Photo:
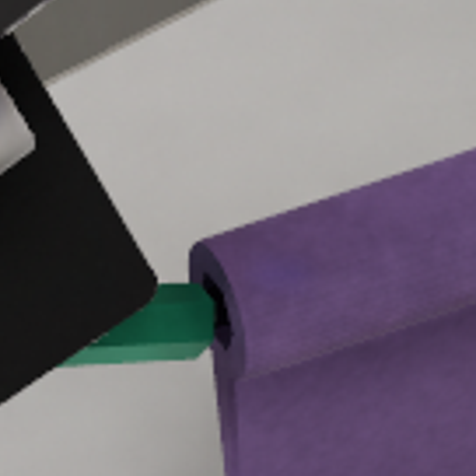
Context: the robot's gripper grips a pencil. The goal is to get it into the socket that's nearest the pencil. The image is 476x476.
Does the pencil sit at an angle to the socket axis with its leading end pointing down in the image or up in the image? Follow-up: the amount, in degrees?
down, 14 degrees

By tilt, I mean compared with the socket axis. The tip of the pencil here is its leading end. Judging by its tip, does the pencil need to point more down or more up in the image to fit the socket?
up

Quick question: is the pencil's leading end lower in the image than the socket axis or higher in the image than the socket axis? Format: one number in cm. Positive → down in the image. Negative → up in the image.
0.04

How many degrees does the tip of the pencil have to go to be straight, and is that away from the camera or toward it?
12°, toward the camera

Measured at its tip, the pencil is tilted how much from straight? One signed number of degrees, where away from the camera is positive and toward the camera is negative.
+12°
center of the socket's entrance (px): [216, 311]
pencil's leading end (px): [200, 320]
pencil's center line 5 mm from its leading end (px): [158, 322]
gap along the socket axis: 0.18 cm
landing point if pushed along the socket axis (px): [216, 315]
